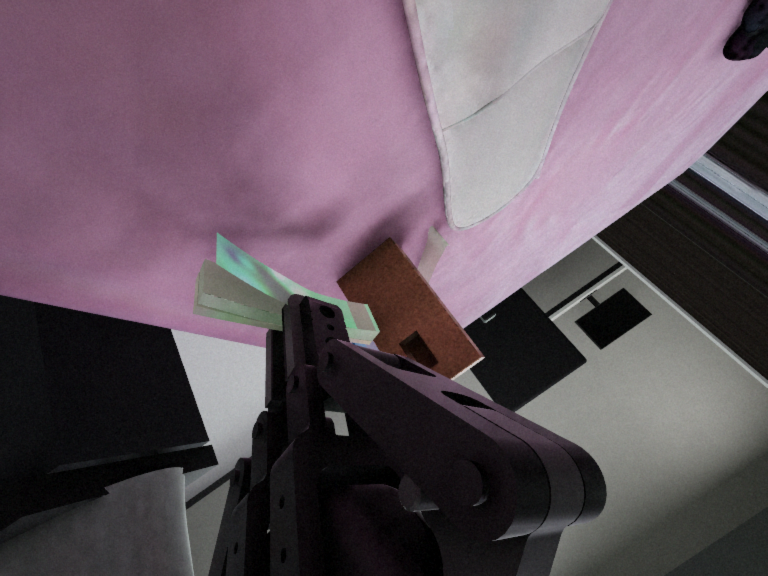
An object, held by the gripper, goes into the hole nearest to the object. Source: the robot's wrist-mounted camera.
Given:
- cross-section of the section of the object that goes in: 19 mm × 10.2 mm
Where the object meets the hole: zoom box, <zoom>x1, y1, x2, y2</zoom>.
<zoom>170, 190, 440, 460</zoom>
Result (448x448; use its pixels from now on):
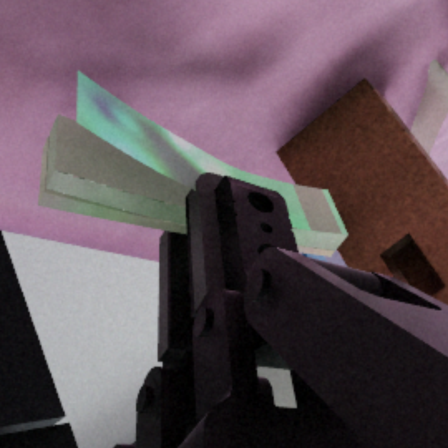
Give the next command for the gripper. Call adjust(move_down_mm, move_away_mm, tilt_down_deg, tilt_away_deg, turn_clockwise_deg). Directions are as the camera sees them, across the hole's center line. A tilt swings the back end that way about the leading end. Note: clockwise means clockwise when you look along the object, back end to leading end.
adjust(10.4, -17.5, 2, -28, 3)
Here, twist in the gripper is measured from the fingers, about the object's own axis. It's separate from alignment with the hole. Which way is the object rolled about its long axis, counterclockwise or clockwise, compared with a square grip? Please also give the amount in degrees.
1 deg counterclockwise
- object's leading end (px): (328, 222)
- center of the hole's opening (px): (411, 270)
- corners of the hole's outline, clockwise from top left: (379, 255), (408, 232), (446, 286), (414, 308)
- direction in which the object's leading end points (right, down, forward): [0.75, 0.25, 0.61]
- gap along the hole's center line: 36 mm
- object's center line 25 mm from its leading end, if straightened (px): (289, 212)
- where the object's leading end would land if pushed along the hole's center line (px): (369, 232)
